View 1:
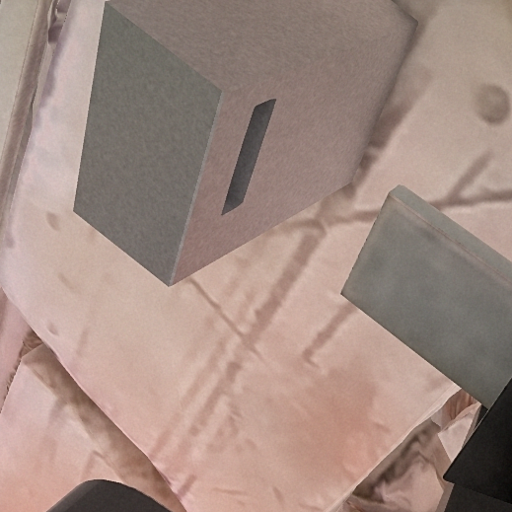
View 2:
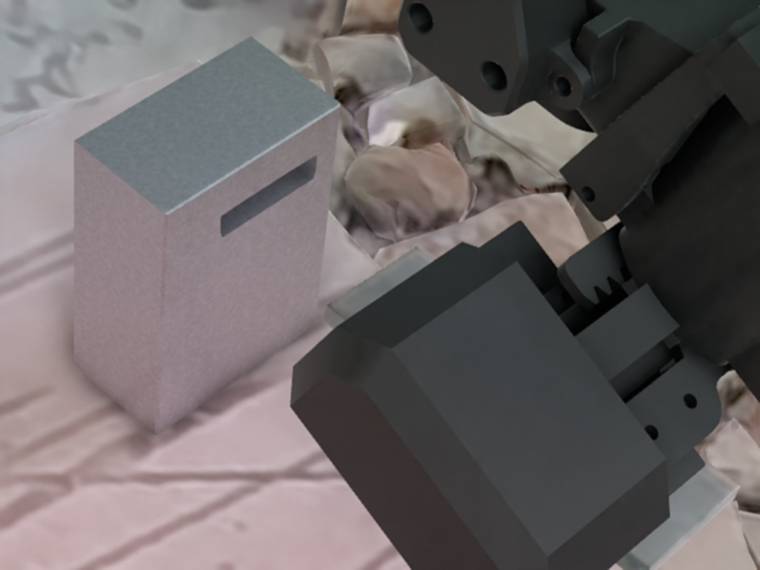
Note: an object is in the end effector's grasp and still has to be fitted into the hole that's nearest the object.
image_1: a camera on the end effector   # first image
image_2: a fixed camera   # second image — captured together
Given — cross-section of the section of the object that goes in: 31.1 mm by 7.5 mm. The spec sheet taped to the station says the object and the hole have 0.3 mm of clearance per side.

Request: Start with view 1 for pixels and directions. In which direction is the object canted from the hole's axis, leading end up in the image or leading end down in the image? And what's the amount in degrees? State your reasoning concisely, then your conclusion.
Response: Leading end at (368, 239)
30 mm back along its center line: (473, 316)
If it were straight, that would be at (471, 318)
The difference has a component of 2.7 px up in the image
At about 4.41 px/mm, that's 2.7 / 4.41 = 0.6 mm
Its rear end leans asin(0.6 / 30) = 1° that way, so its leading end points down in the image
Answer: down, 1 deg
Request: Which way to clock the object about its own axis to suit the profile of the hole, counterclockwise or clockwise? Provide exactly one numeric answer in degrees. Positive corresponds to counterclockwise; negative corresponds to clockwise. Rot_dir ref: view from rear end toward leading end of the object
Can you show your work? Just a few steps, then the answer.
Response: Across its leading end, its midline runs from (345, 287) to (394, 186)
Matched to the hole, that would run from (347, 286) to (392, 187)
So it's rolled about 3° clockwise
Answer: 3
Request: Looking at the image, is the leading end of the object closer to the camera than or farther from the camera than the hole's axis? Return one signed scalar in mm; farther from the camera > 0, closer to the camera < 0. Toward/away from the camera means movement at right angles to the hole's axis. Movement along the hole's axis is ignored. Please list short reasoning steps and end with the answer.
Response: View 1: leading end at (368, 239), hole at (247, 158)
View 2: leading end at (369, 283), hole at (269, 196)
Let g be the gap along the axis, d the offset away from view 1's camera, and s the offset downward in view 1
s ≈ -2.3 mm
In view 1 it looks 31.5 mm out along the axis: 0.91 g + 0.41 d = 31.5
In view 2 it looks 1.6 mm across the axis (down is positive): 0.96 d + 0.27 s = 1.6
Solving: g = 33.6 mm, d = 2.3 mm
Answer: 2.3
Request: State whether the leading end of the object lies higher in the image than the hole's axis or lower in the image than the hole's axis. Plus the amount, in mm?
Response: higher, 2.3 mm
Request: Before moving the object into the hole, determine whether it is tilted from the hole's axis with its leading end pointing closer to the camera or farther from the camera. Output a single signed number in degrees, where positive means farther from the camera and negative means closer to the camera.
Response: 0
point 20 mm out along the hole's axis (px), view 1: (314, 210)
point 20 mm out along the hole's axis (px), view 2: (328, 242)
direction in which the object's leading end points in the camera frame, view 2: [-0.72, -0.56, 0.40]
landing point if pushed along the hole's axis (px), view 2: (269, 204)
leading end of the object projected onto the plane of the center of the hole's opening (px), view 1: (257, 153)
